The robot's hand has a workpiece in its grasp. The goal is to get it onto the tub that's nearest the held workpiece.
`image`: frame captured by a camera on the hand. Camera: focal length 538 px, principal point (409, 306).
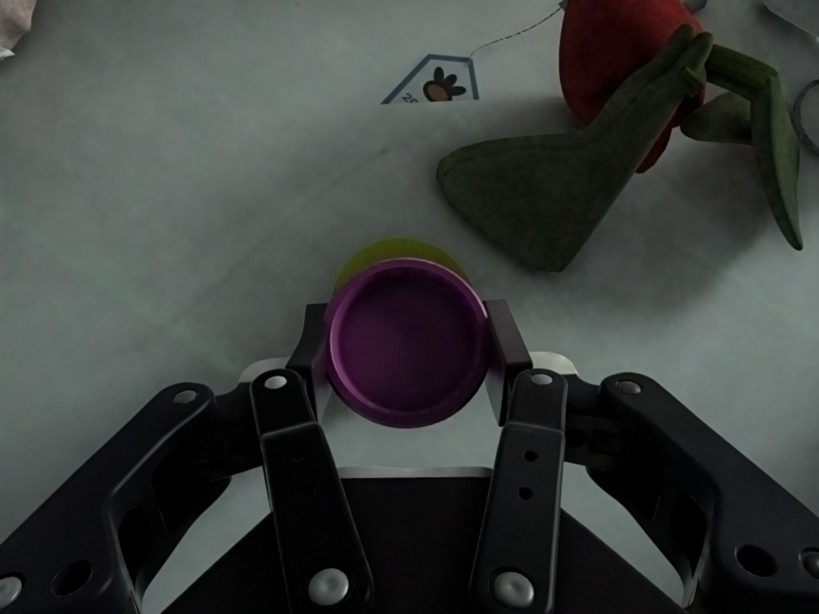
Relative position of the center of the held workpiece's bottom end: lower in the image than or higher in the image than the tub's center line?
Lower
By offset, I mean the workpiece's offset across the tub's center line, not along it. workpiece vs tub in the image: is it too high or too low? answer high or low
low
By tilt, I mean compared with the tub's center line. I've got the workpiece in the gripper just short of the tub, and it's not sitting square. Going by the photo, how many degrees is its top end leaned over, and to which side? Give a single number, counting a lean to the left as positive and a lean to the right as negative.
10°
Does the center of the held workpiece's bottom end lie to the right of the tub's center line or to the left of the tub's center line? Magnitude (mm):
0.9 mm left
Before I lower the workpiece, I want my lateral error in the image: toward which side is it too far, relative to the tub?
The left.
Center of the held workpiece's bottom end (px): (406, 343)
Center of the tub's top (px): (406, 307)
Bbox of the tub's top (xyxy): [331, 238, 477, 382]
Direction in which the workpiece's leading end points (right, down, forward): [-0.02, 0.25, 0.97]
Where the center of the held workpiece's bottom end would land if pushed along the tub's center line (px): (403, 346)
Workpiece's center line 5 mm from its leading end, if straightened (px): (409, 339)
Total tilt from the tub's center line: 10°
